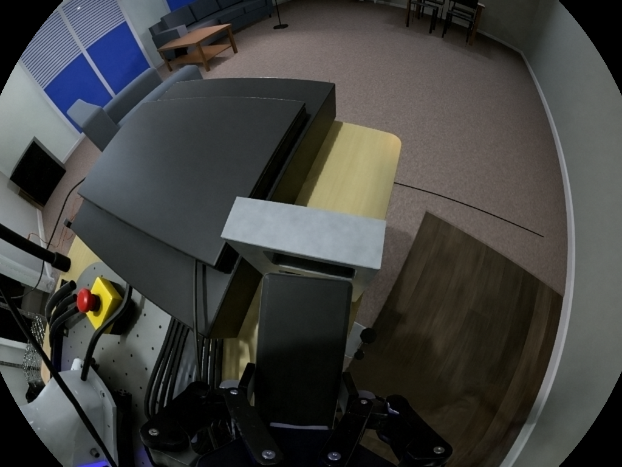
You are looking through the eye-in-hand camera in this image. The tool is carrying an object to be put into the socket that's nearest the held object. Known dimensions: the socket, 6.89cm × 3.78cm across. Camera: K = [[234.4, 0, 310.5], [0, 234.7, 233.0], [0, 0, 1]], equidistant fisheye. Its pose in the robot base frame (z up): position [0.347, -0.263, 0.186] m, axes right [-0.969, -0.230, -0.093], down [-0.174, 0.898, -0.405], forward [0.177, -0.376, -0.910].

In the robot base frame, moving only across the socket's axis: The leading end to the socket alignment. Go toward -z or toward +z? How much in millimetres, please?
Hard to tell from this view: probably between 6 mm -z and 5 mm +z. A closer look or another angle would help.

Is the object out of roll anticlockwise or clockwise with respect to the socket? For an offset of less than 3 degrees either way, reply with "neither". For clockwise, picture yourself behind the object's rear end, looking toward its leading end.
clockwise

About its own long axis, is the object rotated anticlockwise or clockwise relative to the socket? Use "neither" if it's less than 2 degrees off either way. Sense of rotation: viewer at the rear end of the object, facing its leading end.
clockwise

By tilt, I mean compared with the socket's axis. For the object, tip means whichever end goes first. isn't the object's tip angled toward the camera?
yes

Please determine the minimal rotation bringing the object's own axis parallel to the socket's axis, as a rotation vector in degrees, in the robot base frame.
[14, 0, -6]

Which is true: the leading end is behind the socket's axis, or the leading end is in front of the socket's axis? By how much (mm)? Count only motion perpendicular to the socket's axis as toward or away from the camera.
Unclear from this view: probably between 2 mm in front and 11 mm behind. I'd look again from closer, or from another side.

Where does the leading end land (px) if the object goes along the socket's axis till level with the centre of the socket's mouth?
(310, 267)

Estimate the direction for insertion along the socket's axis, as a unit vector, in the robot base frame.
[0.00, -1.00, 0.00]

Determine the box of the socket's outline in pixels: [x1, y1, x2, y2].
[260, 249, 357, 281]

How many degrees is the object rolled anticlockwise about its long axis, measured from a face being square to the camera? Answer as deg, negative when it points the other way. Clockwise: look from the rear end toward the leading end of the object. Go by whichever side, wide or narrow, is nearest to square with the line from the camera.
-3.3

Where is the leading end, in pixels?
(308, 276)

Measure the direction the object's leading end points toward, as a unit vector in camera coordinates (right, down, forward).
[0.10, -0.98, 0.16]

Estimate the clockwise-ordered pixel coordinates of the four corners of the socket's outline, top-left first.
(260, 249), (357, 269), (353, 281), (272, 264)

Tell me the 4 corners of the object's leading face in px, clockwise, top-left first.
(264, 271), (269, 271), (344, 279), (353, 280)

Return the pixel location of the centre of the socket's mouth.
(309, 266)

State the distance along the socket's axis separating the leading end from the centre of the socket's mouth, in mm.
7 mm
